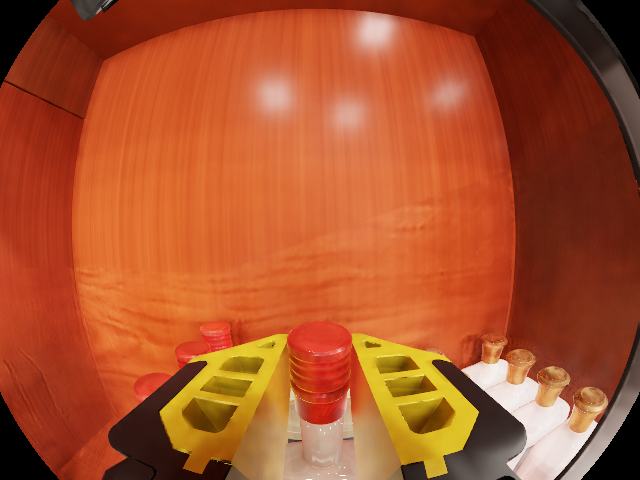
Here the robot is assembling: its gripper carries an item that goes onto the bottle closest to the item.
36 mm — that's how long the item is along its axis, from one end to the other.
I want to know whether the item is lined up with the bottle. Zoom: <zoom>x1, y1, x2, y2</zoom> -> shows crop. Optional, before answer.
<zoom>250, 280, 420, 450</zoom>
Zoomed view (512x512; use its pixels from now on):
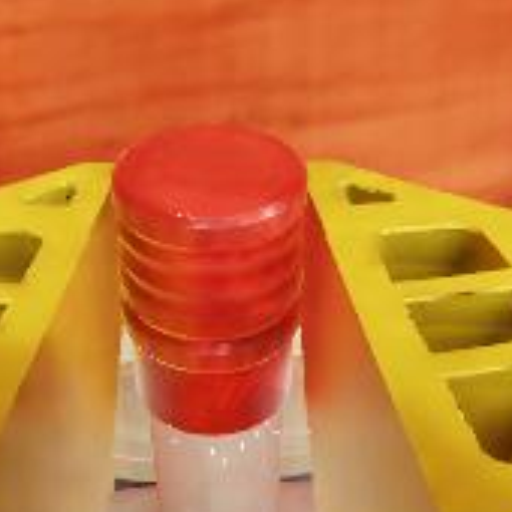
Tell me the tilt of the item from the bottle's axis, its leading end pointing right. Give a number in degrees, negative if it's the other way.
0
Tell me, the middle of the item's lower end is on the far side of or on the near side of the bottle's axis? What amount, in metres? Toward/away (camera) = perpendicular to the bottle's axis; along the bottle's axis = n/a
far side, 0.0003 m
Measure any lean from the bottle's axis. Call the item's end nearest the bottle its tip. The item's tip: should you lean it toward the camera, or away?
toward
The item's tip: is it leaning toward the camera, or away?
away
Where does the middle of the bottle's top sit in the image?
[215, 392]
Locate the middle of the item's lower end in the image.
[213, 382]
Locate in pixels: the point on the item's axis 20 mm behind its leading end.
[211, 277]
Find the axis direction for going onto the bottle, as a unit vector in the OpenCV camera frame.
[0.03, 1.00, 0.03]
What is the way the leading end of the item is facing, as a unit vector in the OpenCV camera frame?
[0.02, 0.99, 0.15]
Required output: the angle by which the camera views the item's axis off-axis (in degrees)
42°
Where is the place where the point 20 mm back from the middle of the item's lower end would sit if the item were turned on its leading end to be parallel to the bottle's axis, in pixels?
[209, 266]
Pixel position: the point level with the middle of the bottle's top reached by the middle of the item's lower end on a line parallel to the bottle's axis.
[213, 390]
